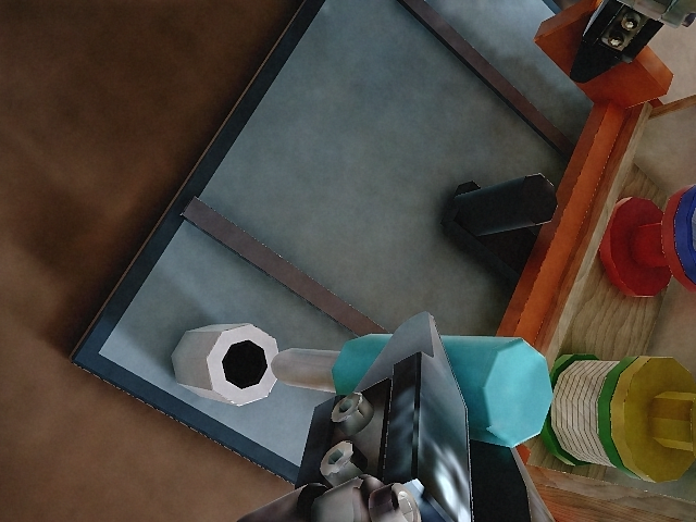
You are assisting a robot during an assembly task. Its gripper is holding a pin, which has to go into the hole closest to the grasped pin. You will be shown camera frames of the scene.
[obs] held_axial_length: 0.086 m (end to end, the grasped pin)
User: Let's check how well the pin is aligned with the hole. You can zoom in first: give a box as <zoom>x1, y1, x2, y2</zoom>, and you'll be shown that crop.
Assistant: <zoom>180, 270, 350, 440</zoom>
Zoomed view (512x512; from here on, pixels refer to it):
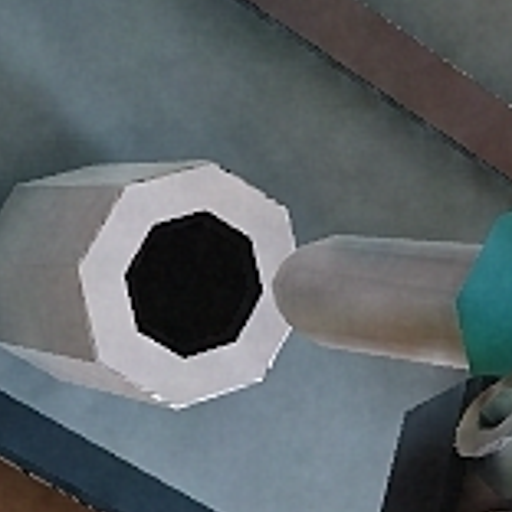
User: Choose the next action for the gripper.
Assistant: Swing the pin's back end 4 degrees to the near side, pivoting on its leading end. Shift the pin 3.8 mm to the near side. Then slide it straight in.
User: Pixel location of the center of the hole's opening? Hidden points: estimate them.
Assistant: (194, 283)
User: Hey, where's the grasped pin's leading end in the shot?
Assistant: (296, 286)
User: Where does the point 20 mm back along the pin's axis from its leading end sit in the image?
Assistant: (412, 299)
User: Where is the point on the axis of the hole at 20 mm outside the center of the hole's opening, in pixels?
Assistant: (277, 292)
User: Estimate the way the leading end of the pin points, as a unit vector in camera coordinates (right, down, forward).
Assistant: [-0.55, 0.07, 0.83]
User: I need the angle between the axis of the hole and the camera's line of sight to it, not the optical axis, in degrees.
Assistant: 21 degrees
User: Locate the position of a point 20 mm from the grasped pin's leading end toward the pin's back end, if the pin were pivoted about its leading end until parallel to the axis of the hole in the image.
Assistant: (395, 295)
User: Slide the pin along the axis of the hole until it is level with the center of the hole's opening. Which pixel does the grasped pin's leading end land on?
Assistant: (232, 280)
